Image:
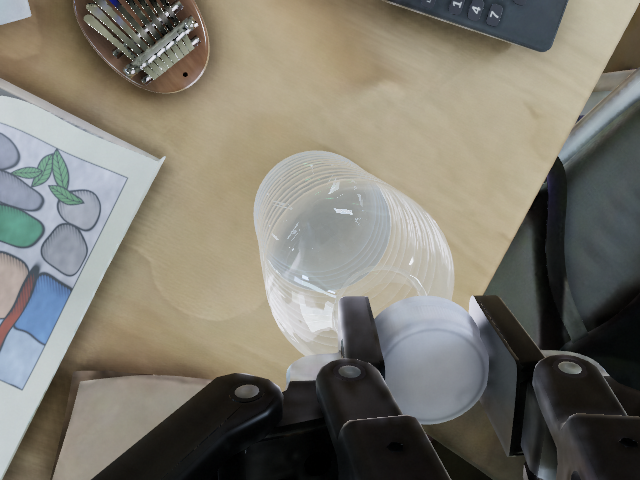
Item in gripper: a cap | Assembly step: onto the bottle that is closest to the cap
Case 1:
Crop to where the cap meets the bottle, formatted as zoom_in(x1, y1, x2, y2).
zoom_in(300, 220, 560, 480)
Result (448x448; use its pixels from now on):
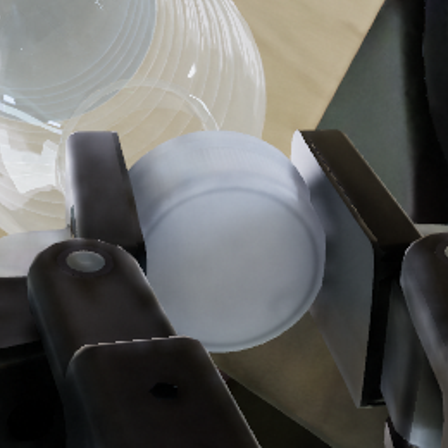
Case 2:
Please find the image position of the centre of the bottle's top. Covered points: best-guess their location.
[141, 162]
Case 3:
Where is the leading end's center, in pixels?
[208, 222]
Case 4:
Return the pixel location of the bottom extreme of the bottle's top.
[140, 243]
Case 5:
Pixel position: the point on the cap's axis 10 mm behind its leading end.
[221, 261]
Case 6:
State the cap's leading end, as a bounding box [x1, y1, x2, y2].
[106, 129, 311, 309]
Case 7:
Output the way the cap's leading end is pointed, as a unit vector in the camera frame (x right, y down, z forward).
[-0.03, -0.36, 0.93]
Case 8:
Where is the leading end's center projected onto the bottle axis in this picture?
[185, 227]
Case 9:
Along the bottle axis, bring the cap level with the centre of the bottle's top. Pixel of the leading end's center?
[161, 157]
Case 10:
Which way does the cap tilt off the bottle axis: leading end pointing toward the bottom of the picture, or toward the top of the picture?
up
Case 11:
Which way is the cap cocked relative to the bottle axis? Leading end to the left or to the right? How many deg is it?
right, 4.8°
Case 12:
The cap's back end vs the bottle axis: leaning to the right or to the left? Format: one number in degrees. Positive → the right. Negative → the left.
-4.8
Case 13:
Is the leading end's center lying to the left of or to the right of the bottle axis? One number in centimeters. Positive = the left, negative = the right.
-0.33
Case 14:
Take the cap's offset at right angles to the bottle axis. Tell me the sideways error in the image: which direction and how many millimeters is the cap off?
Right, 3.3 mm
